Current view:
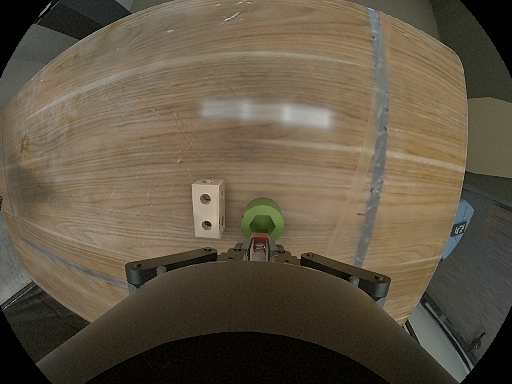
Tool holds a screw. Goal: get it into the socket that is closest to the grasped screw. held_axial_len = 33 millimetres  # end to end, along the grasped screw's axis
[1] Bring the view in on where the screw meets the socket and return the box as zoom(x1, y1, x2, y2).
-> zoom(220, 200, 320, 300)
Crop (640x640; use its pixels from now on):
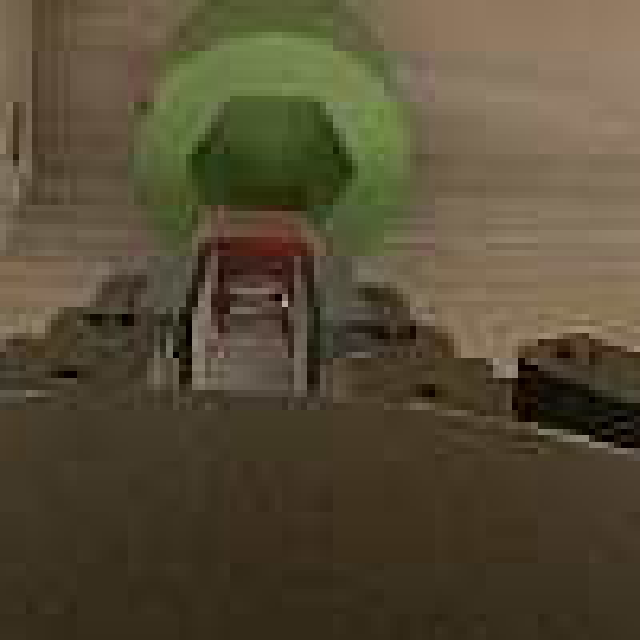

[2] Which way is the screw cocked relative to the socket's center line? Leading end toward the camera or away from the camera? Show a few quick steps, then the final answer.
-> Leading end at (254, 278)
30 mm back along its center line: (249, 367)
If it were straight, that would be at (248, 393)
The difference has a component of 24.3 px toward the camera
At about 6.28 px/mm, that's 24.3 / 6.28 = 3.9 mm
Its rear end leans asin(3.9 / 30) = 7° that way, so its leading end points away from the camera
So: Away

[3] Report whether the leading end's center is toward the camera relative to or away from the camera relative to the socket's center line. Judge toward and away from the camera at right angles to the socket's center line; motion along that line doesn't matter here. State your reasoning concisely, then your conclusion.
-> Leading end at (254, 278), socket at (271, 167)
Gap along the axis ≈ 22.8 mm
Pushed straight in, it lands at (257, 210)
Its miss has a component of 43.6 px away from the camera
Scale that way ≈ 5.39 px/mm
Offset = 43.6 / 5.39 = 8.1 mm
So: Away
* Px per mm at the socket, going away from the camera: 5.5
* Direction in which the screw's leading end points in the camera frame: [0.04, -0.13, 0.99]
